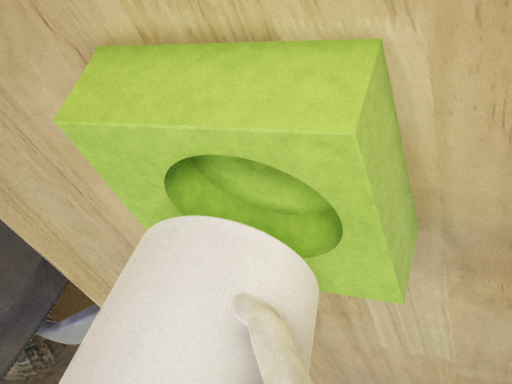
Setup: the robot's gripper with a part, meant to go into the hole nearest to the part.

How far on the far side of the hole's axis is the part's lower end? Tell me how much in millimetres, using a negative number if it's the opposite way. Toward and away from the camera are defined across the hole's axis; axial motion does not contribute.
0.0
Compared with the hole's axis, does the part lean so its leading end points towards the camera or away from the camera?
Away
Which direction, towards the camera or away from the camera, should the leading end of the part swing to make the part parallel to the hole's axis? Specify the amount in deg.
Towards, 8°
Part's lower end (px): [229, 271]
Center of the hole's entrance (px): [251, 211]
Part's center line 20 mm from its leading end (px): [212, 318]
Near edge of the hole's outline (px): [268, 165]
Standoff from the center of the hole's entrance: 26.7 mm
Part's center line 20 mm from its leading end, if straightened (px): [211, 320]
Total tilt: 8°
